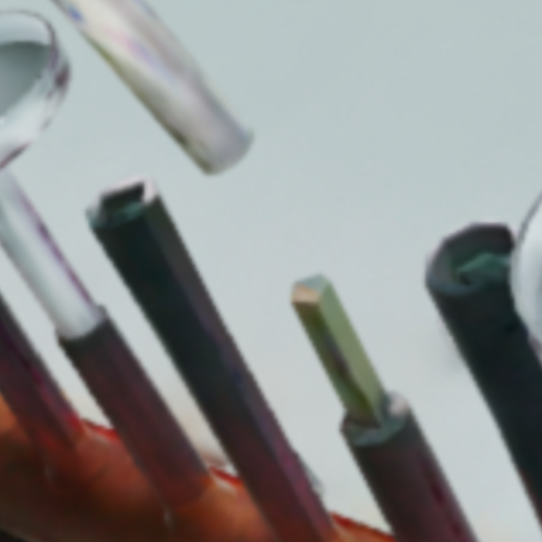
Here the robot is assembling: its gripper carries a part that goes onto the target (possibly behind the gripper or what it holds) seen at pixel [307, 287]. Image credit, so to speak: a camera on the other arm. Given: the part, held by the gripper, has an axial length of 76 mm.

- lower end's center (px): (226, 150)
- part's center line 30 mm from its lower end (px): (131, 38)
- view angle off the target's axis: 53°
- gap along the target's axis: 35.0 mm
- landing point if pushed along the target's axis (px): (296, 283)

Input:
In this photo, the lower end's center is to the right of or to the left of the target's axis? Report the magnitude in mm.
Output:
left, 1.7 mm

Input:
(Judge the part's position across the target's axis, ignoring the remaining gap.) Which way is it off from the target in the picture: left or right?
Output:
Left

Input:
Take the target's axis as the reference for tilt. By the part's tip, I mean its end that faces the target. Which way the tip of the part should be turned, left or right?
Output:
It should be turned to the left.

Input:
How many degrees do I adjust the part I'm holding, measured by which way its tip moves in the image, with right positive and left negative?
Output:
-11°

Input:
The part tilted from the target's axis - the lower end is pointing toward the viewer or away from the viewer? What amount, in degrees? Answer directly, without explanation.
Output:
away, 1°

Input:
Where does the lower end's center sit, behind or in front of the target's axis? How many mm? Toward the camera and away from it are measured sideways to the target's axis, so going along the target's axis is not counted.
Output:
behind, 3.1 mm

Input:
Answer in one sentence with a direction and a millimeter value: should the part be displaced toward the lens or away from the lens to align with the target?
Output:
It should be displaced 3.1 mm toward the lens.
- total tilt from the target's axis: 11°
